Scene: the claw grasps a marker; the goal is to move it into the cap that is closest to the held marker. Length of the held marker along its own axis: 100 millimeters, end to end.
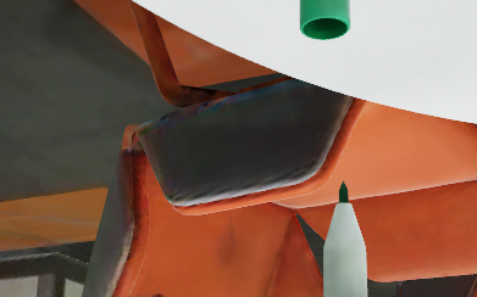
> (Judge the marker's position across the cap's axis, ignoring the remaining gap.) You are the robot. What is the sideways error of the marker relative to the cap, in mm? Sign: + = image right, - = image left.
+3.3 mm
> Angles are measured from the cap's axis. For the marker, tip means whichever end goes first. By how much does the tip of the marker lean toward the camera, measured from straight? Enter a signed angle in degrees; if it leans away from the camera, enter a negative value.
3.4°
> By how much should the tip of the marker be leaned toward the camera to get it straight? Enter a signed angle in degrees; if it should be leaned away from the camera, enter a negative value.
-3.4°
